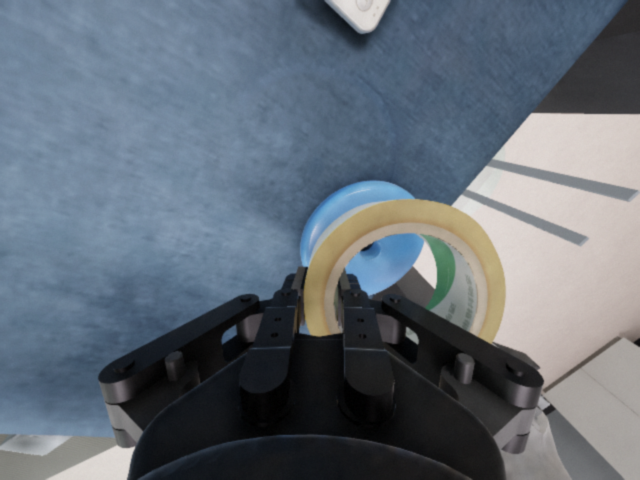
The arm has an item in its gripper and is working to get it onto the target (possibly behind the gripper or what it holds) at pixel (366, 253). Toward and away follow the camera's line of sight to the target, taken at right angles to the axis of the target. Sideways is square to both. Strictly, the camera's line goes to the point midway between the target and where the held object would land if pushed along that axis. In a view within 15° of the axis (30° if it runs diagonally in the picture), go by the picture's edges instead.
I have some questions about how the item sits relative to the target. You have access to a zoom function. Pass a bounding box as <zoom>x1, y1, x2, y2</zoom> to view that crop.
<zoom>240, 140, 490, 390</zoom>
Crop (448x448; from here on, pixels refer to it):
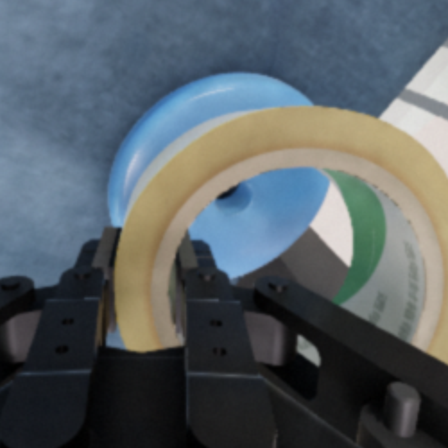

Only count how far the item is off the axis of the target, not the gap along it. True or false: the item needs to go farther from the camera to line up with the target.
False

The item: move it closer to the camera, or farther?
Closer

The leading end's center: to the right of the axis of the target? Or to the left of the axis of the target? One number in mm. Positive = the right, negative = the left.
0.7

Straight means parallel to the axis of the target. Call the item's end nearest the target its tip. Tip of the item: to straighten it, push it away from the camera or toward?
Toward

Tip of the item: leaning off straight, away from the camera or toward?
Away

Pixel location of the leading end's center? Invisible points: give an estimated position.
(255, 243)

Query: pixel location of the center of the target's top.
(225, 203)

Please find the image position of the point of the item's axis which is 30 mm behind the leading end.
(277, 270)

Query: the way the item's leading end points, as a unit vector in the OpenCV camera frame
[0.02, -0.15, 0.99]

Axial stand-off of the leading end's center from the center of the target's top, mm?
25.4 mm

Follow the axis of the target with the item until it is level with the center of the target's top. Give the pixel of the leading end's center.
(232, 210)

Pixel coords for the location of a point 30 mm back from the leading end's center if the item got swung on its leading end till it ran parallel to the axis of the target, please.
(292, 295)
